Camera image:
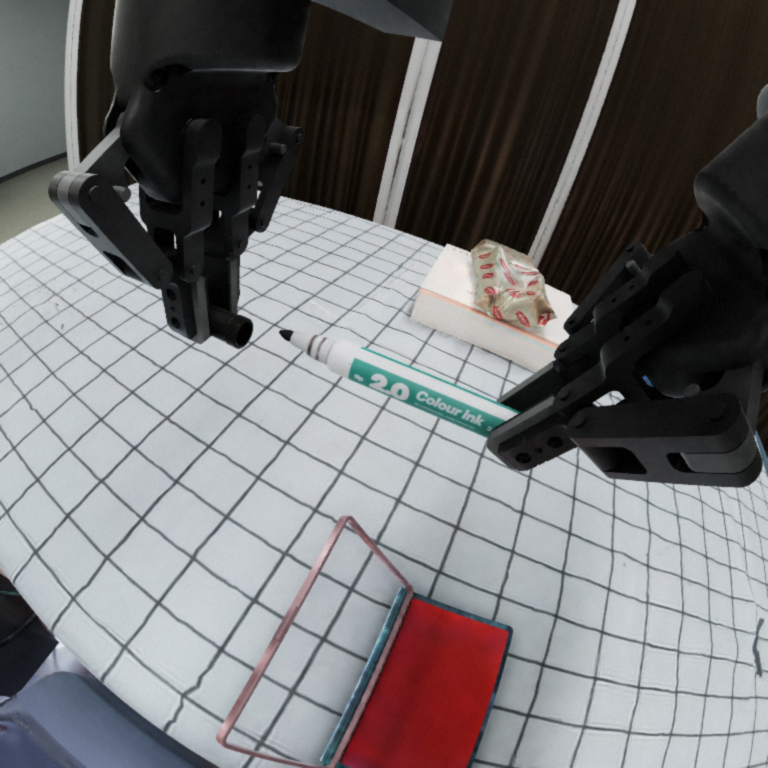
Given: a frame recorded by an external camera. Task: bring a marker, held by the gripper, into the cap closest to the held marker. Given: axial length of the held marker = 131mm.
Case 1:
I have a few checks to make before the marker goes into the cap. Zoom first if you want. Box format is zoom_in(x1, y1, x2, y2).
zoom_in(220, 250, 350, 380)
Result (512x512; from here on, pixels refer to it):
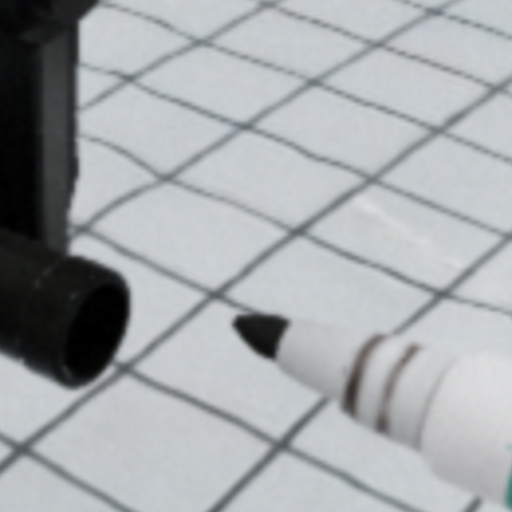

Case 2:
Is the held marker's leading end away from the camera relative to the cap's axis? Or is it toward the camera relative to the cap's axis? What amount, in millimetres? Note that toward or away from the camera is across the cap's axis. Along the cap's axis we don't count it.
away, 1.4 mm

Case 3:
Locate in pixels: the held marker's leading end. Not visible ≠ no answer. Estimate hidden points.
(234, 321)

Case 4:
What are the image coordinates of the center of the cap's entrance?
(95, 331)

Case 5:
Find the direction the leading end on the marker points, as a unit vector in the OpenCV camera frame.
[-0.92, -0.38, 0.12]

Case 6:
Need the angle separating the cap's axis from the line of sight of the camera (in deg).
60 deg

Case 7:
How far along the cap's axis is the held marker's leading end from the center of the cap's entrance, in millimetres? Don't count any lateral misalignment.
16.9 mm

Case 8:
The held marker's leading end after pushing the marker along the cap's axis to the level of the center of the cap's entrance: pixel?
(124, 276)

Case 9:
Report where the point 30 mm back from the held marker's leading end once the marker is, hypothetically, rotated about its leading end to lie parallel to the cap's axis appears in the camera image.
(450, 410)
